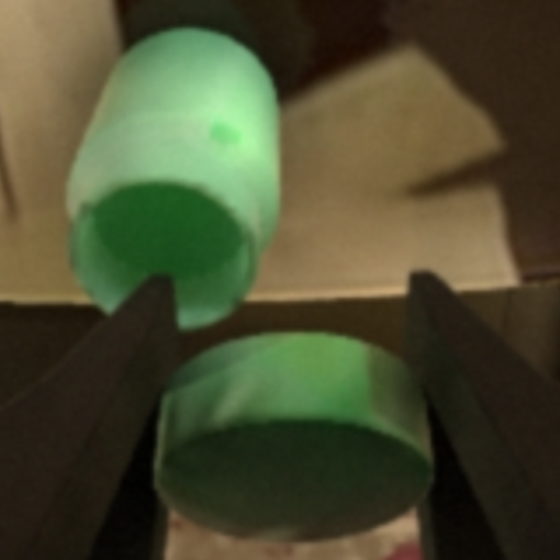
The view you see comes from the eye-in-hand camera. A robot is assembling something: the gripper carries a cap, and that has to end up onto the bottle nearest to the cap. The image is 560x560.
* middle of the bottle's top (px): (162, 259)
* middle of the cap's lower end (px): (292, 406)
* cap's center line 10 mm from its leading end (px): (294, 483)
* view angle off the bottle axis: 35 degrees
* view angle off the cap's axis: 58 degrees
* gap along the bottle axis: 20 mm
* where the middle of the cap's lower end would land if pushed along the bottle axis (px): (290, 301)

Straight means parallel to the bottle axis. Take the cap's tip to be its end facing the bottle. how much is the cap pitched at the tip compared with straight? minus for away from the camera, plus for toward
+14°

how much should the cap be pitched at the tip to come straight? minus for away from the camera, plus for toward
-14°

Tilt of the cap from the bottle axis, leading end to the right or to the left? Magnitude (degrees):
left, 1 degree

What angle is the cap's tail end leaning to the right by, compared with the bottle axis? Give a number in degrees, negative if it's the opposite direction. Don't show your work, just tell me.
+1

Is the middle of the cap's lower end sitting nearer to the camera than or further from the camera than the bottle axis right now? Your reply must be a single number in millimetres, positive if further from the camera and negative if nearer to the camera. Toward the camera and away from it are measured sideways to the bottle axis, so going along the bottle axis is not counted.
+5

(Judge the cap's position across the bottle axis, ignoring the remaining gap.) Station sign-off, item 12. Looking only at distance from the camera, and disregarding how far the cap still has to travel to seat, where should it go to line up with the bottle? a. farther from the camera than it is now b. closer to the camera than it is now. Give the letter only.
b
